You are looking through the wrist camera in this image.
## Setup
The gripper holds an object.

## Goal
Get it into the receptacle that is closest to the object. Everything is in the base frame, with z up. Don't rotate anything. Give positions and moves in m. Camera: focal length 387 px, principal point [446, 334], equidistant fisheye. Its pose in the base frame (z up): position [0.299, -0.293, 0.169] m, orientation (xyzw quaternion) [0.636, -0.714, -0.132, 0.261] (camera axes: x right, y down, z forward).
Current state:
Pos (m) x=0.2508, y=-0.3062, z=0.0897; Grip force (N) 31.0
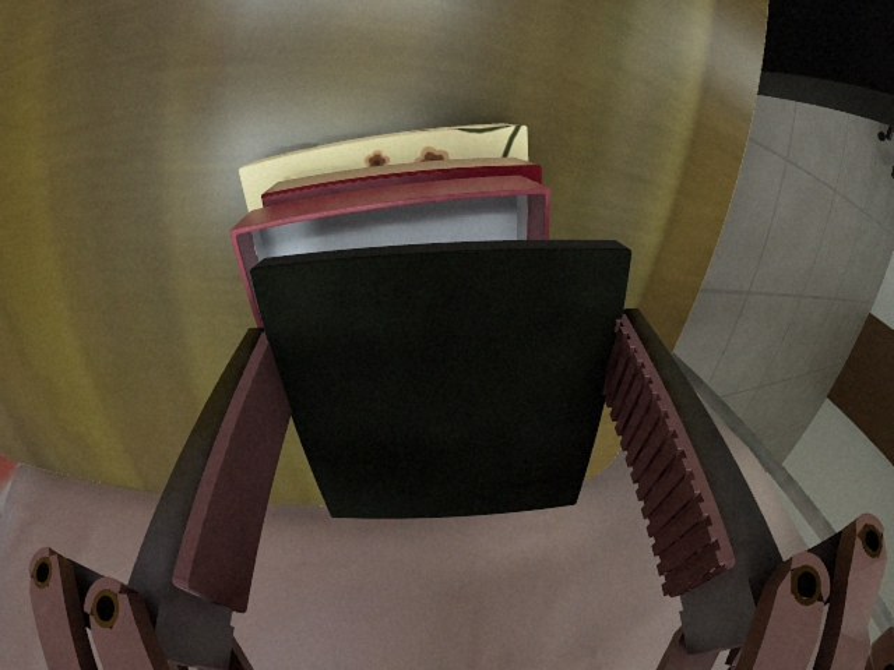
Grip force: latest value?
31.0 N

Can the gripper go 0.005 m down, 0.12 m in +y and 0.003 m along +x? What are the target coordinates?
x=0.2538, y=-0.1862, z=0.0847

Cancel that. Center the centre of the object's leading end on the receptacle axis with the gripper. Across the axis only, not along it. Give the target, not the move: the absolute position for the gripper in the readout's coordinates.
x=0.2544, y=-0.2995, z=0.0897
